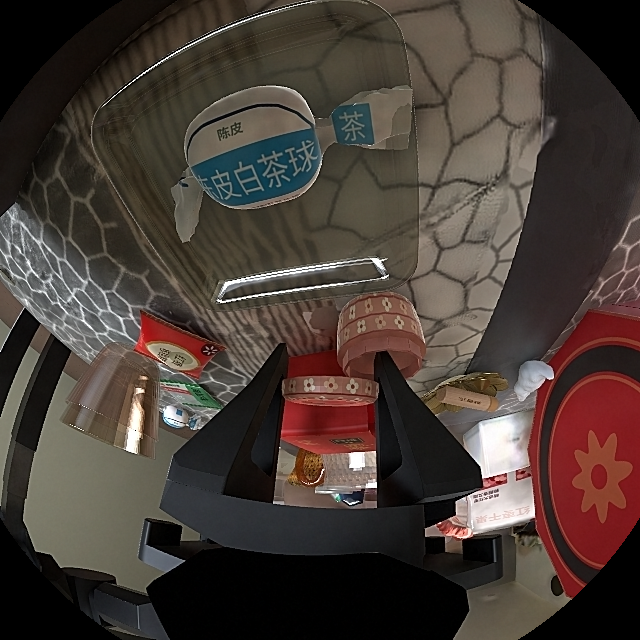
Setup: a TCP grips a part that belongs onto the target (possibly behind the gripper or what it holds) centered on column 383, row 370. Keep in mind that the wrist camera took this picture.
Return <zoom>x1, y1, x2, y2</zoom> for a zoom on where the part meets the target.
<zoom>150, 280, 430, 560</zoom>
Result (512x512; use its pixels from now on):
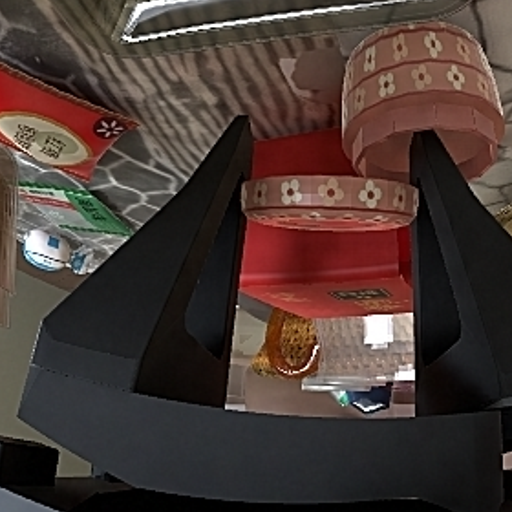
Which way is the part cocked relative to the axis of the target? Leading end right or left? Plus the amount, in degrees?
3° right
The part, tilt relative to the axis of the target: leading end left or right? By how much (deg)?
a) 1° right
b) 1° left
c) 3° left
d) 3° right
d
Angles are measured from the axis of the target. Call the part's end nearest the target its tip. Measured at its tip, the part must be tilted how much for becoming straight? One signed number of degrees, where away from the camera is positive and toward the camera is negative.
+15°
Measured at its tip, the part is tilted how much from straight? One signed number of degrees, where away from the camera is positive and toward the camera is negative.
-15°
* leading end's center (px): (329,191)
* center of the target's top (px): (426,164)
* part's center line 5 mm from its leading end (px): (329,210)
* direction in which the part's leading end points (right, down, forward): [0.04, -0.92, 0.39]
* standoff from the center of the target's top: 7.2 mm
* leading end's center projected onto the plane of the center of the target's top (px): (330,167)
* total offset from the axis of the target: 25.8 mm
